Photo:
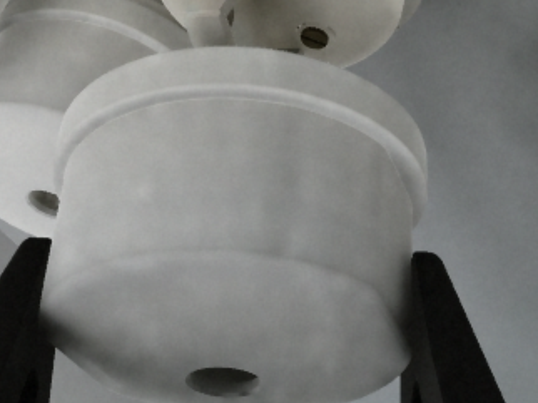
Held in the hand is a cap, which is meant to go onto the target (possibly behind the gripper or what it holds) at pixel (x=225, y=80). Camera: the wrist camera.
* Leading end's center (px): [243, 159]
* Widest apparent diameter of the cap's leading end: 366 px
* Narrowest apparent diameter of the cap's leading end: 202 px
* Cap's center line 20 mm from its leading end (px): [231, 294]
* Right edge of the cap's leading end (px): [416, 188]
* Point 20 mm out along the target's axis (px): [186, 190]
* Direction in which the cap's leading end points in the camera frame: [0.03, -0.75, 0.66]
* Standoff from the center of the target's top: 14 mm
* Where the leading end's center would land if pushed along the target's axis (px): [268, 82]

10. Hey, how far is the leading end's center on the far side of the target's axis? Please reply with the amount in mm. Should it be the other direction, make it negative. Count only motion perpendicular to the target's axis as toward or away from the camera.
-3

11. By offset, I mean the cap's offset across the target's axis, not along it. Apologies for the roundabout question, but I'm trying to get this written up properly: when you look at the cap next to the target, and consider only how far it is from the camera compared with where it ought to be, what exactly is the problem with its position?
It's too close to the camera

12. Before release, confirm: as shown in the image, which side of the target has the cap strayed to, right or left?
Right

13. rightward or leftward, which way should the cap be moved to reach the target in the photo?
leftward

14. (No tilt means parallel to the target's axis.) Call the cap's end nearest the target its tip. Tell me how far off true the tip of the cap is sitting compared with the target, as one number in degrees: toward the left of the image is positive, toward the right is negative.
11°

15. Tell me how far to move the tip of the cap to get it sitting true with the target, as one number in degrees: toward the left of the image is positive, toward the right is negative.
-11°
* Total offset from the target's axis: 7 mm
